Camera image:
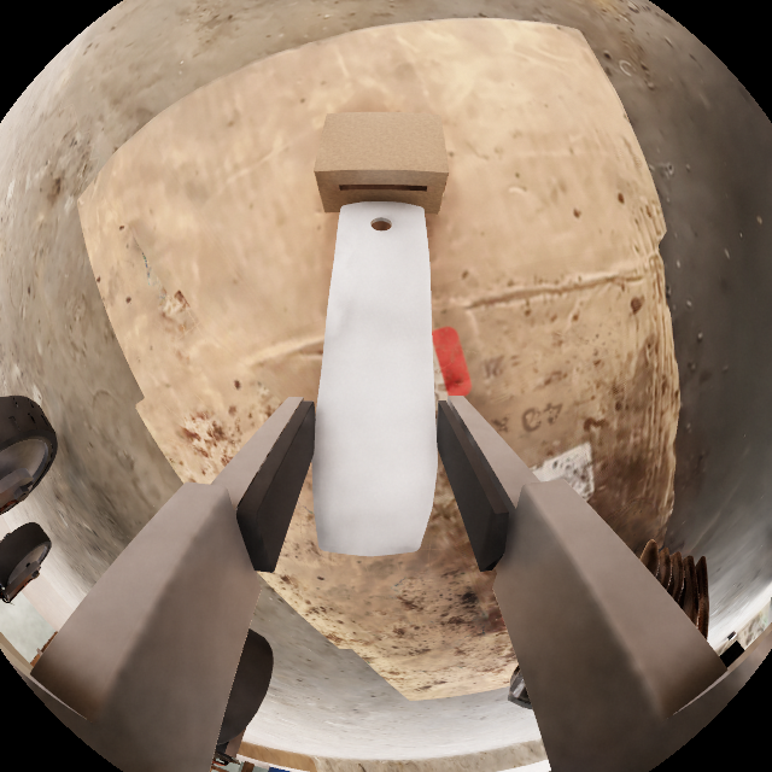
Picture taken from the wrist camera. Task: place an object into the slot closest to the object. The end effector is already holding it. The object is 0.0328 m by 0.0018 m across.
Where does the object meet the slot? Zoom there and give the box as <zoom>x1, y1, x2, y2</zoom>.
<zoom>170, 80, 610, 520</zoom>
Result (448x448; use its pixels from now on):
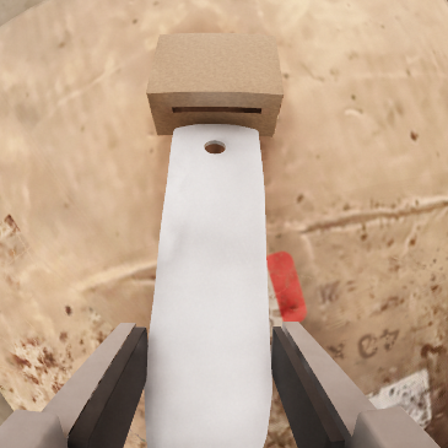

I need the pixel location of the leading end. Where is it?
[217, 125]

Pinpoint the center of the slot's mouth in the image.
[216, 109]

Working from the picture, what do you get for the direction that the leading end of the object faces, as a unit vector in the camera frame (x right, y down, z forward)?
[0.02, -0.93, 0.37]

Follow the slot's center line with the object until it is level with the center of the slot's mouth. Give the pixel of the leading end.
[217, 120]

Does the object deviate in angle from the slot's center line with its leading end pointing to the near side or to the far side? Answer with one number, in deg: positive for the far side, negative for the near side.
+13.4

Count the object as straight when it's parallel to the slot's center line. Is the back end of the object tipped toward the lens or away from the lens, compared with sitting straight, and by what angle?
Toward the lens, 13.4°

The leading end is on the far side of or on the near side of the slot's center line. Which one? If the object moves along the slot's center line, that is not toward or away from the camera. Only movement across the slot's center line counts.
Far side

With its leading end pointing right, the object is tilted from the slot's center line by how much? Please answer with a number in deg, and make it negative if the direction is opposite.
+0.6
